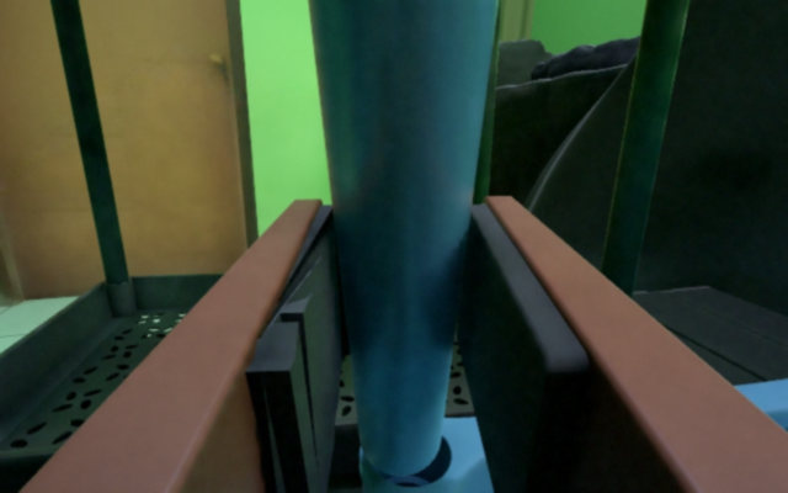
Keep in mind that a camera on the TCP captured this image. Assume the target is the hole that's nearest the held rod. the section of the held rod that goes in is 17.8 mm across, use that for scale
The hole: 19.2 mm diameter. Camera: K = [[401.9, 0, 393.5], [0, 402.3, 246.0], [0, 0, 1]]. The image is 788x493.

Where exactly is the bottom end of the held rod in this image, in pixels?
(400, 437)

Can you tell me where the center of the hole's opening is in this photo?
(409, 450)

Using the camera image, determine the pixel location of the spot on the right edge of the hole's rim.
(451, 452)

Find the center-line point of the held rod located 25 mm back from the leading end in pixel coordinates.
(400, 359)

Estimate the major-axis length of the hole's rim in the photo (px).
84

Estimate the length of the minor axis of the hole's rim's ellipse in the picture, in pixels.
64

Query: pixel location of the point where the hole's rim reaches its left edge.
(367, 448)

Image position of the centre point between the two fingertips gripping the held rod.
(403, 276)

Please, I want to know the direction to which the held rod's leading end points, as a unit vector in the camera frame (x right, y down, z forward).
[0.00, 0.84, 0.55]

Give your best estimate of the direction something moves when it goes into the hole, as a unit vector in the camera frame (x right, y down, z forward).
[-0.02, 0.96, 0.28]

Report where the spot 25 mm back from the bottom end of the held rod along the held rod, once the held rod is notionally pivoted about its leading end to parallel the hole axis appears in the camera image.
(403, 335)

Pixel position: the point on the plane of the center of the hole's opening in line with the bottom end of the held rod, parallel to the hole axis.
(399, 463)

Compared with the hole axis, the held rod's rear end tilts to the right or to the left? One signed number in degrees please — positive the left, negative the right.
0

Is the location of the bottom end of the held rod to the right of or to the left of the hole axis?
left

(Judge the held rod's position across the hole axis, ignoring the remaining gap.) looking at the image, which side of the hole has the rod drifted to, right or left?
left

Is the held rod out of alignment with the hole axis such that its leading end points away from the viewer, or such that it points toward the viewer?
away

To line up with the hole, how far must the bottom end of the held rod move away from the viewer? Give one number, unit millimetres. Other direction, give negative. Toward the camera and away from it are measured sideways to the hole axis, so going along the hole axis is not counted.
4

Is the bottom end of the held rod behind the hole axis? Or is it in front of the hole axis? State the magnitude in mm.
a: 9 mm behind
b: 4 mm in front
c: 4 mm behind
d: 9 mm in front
b
